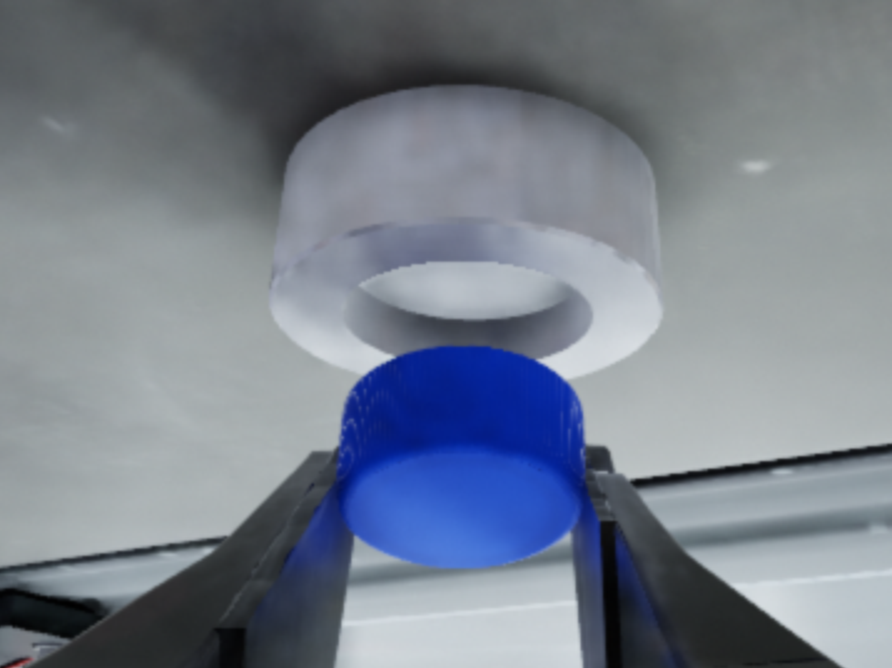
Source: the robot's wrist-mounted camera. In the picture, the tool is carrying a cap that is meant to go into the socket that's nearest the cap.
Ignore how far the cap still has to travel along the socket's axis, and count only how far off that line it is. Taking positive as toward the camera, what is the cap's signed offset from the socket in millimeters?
+3 mm

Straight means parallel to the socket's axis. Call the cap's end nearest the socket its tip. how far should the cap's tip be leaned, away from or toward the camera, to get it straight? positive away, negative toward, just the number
-16°

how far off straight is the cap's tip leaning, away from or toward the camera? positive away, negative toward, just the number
+16°
